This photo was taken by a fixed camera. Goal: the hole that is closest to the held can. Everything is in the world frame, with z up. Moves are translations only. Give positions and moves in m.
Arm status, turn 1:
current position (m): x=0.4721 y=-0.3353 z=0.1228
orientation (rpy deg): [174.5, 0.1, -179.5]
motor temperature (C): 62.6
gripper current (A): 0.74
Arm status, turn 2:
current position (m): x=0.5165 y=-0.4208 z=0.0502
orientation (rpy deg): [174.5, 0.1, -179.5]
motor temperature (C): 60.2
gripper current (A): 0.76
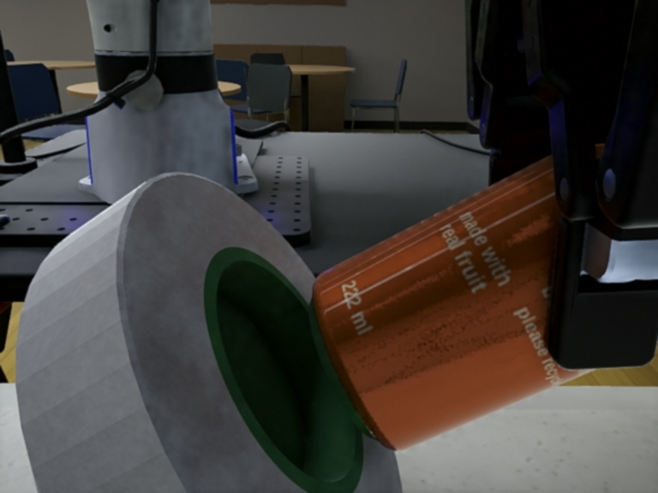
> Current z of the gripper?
0.0502 m

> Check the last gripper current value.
0.76 A
